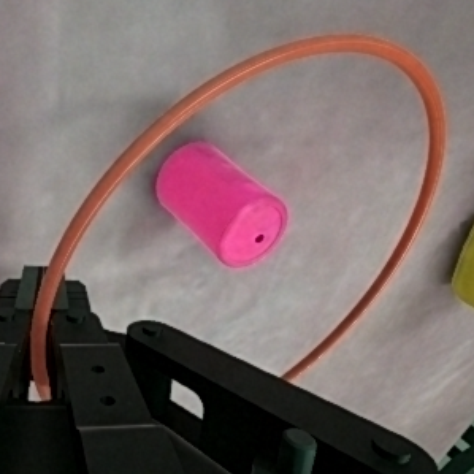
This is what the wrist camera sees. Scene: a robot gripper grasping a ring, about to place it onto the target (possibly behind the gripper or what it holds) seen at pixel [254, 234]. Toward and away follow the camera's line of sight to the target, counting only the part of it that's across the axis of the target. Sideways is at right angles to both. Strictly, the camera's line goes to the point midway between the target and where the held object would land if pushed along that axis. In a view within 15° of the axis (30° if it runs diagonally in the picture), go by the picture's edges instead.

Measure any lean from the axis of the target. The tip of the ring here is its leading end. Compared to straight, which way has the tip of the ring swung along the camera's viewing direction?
Toward the camera
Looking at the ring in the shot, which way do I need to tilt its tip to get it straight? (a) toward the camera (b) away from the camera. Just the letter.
b
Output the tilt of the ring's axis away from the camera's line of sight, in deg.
59°
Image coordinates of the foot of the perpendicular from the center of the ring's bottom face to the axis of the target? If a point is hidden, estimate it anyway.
(282, 255)
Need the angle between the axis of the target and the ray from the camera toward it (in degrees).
53°
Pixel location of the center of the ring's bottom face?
(247, 283)
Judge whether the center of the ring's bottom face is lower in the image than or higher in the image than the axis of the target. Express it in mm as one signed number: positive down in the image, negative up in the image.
+13.1
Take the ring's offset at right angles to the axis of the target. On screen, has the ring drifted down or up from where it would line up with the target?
Down
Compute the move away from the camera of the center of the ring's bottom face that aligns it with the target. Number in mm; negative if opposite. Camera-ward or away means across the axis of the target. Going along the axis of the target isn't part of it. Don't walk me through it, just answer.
+2.8
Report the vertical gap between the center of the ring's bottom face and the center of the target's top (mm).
12.9 mm
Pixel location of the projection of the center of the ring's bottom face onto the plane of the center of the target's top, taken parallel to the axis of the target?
(222, 260)
